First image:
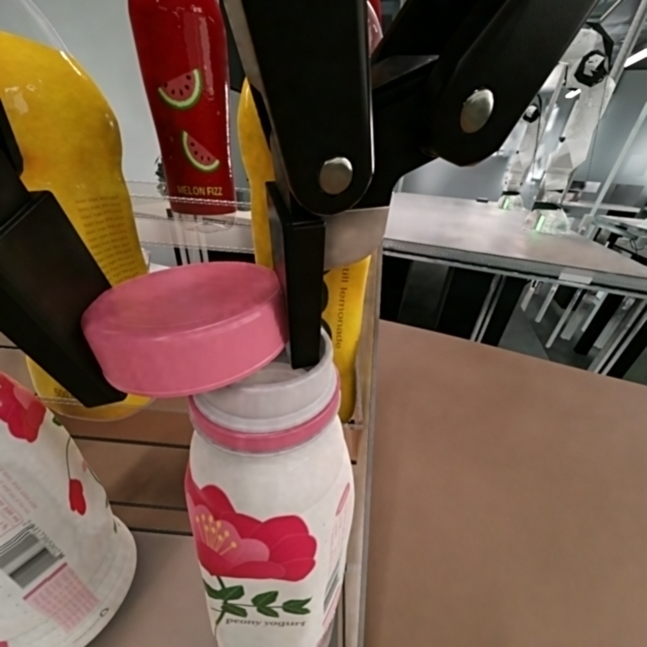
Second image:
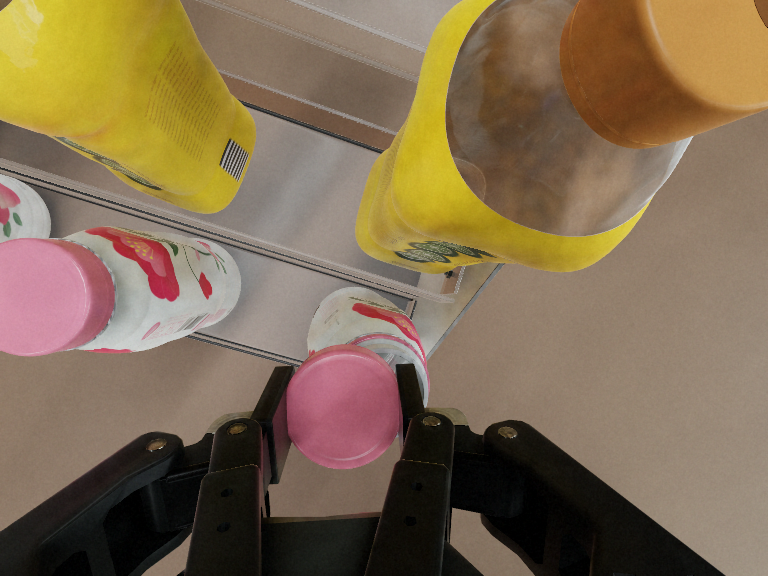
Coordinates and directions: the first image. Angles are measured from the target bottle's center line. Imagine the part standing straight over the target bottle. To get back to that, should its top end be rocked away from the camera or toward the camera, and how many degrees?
Toward the camera, 2 degrees.
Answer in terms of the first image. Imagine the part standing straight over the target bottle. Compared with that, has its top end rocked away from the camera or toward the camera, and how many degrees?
Away from the camera, 2 degrees.
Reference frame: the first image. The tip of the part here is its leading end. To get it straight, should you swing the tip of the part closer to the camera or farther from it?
farther
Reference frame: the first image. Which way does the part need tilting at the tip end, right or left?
Left
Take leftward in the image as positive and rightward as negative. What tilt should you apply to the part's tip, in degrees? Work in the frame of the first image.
5°
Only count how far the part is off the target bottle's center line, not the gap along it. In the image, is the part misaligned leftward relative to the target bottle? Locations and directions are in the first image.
Yes
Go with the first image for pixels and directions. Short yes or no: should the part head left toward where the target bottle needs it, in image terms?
No
